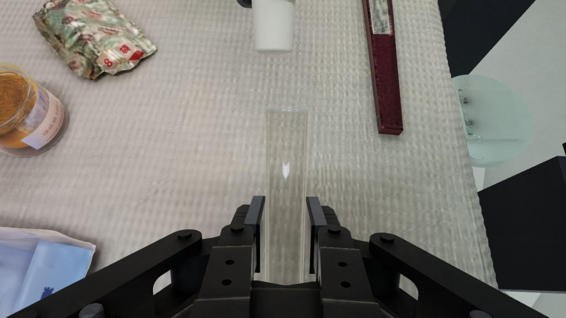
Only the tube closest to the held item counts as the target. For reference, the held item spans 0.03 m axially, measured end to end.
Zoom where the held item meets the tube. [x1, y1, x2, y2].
[180, 0, 350, 170]
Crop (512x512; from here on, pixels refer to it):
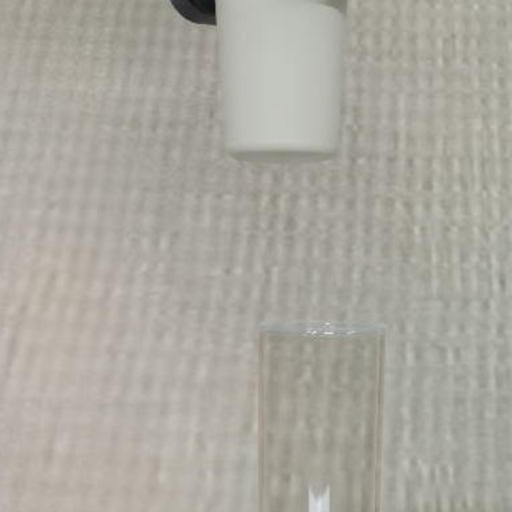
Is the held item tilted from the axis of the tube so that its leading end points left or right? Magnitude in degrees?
Right, 0.5°
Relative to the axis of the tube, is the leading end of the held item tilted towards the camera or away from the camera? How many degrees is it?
Towards, 0.2°
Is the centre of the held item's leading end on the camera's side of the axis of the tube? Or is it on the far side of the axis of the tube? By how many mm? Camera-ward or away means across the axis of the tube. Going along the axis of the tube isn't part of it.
Hard to tell from this view: somewhere between 13.0 mm to the camera's side and 0.0 mm. I'd look again from closer, or from another side.
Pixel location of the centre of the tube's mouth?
[322, 323]
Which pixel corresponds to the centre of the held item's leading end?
[281, 158]
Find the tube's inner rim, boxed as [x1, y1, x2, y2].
[264, 320, 378, 328]
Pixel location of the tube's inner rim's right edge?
[379, 324]
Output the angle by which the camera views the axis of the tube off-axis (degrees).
86.3°
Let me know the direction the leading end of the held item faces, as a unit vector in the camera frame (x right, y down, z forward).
[-0.01, 0.97, 0.23]
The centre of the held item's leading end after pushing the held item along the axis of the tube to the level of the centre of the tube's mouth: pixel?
[280, 324]
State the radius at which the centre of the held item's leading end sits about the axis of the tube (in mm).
7.3 mm
